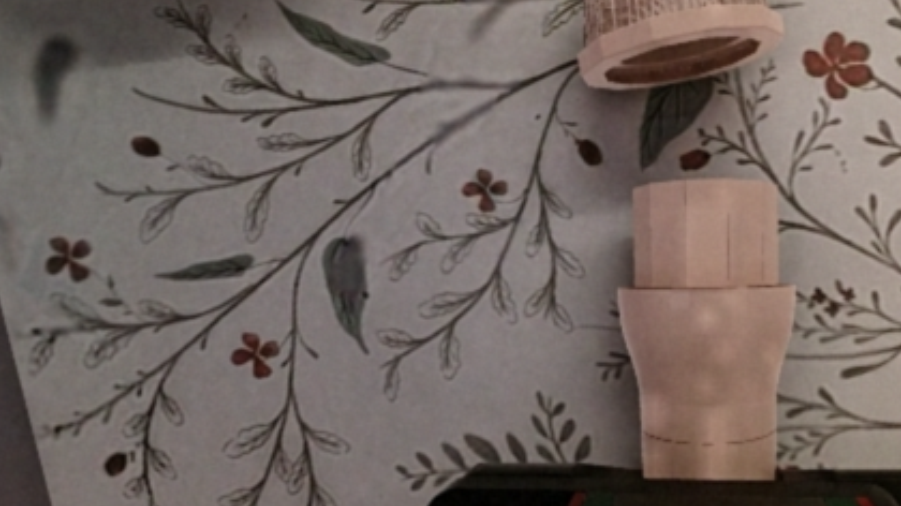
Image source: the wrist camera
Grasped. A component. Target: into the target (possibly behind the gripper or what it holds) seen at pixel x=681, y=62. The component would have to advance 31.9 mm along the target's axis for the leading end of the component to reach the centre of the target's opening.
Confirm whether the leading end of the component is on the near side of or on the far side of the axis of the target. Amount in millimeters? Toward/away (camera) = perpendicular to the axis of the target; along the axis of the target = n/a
Can't tell exactly from this view: probably between 10.0 mm to the near side and 1.0 mm to the far side. I'd look again from closer, or from another side.
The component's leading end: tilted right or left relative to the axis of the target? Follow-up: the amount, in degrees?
9.0° right
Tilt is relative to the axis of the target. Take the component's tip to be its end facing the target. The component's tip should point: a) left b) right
a
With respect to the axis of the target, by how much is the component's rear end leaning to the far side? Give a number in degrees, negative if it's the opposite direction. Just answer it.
-6.8
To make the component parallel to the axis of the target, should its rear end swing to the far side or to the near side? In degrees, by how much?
6.8° to the far side
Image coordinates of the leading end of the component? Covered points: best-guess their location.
[704, 189]
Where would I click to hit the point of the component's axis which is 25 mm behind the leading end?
[705, 286]
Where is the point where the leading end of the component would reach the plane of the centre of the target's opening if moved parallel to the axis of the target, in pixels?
[682, 61]
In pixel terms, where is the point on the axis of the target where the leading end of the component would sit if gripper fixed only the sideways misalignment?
[703, 189]
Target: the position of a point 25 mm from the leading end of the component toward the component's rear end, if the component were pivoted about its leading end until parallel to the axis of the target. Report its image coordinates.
[720, 284]
